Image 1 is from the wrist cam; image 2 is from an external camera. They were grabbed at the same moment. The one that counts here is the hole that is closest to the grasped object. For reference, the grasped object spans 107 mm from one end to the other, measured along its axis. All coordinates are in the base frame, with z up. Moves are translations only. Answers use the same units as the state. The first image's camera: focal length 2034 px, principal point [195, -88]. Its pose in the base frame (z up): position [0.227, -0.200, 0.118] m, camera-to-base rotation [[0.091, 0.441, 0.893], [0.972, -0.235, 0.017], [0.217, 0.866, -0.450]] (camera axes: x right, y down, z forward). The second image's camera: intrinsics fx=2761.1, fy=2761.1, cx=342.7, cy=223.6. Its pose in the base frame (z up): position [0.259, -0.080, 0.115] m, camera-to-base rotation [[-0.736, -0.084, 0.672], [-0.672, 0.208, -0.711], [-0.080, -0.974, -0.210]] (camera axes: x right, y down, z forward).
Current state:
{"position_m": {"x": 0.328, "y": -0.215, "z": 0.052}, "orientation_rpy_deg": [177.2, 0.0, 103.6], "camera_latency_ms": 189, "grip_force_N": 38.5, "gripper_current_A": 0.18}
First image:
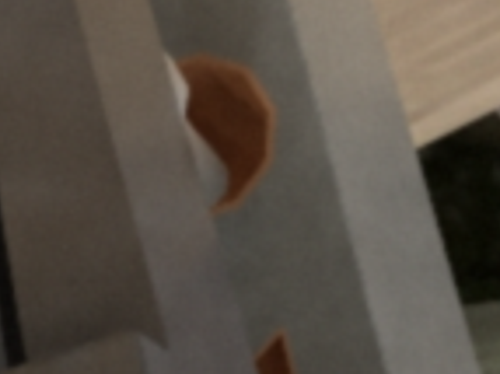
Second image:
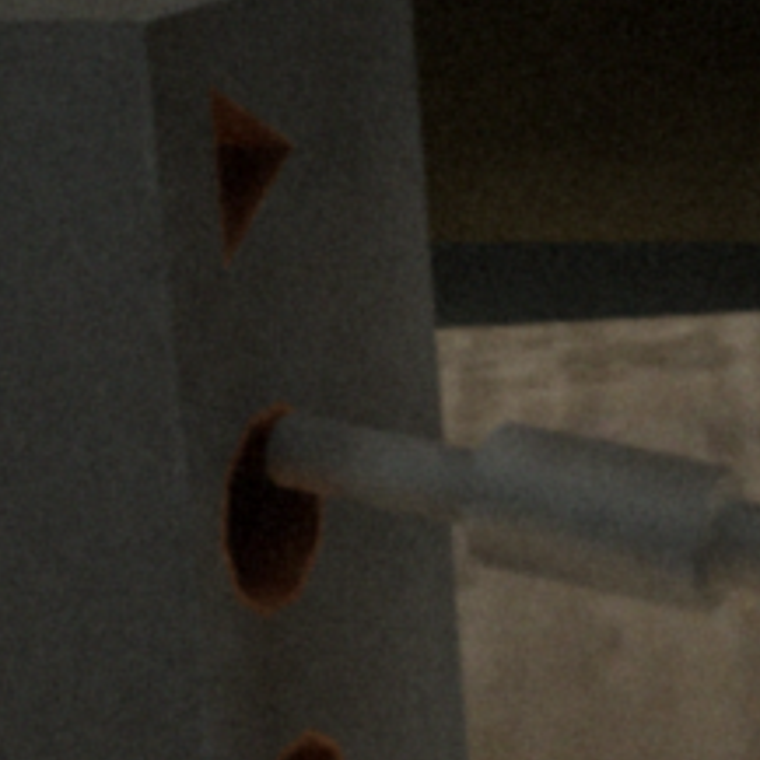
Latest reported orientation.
[177.2, 0.0, 103.6]
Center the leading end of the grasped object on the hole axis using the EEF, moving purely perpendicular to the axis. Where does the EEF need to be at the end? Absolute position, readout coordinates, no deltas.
{"x": 0.328, "y": -0.215, "z": 0.048}
